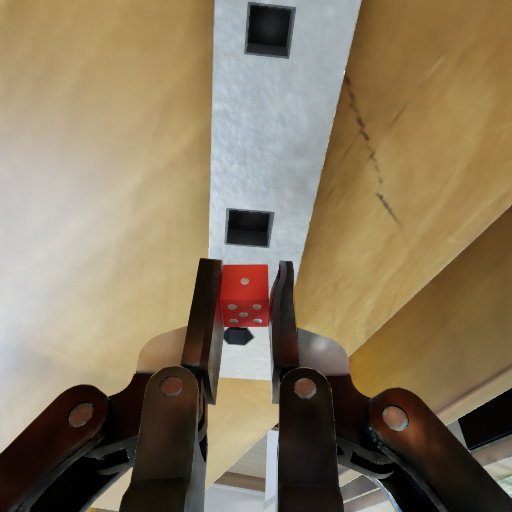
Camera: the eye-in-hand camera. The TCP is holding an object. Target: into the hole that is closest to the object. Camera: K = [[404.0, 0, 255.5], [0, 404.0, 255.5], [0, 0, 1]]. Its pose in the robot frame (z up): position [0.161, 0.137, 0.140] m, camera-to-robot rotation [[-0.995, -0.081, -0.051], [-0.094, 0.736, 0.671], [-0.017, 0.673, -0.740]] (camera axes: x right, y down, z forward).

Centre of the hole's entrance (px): (248, 228)
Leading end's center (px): (246, 278)
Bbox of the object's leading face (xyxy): [222, 263, 268, 292]
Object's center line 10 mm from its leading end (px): (245, 303)
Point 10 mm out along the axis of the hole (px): (247, 247)
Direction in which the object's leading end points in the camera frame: [0.01, -0.72, 0.69]
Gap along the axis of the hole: 21.9 mm
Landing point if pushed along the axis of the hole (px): (248, 235)
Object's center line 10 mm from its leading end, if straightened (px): (245, 301)
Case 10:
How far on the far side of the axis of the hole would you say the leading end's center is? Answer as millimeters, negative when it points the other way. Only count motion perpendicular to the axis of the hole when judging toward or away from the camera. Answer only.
3.1
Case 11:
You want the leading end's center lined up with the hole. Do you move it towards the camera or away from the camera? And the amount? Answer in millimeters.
3.1 mm towards
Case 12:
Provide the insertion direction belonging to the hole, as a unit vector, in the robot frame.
[0.00, 0.00, -1.00]
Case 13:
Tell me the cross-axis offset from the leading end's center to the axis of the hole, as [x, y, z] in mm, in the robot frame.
[0.1, -3.1, 0.0]
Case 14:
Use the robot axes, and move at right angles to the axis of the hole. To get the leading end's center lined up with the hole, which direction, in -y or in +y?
-y
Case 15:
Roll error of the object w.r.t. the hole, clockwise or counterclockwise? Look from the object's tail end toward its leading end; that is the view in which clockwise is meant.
Counterclockwise
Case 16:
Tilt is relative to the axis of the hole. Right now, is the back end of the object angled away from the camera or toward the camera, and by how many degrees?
Away from the camera, 4 degrees
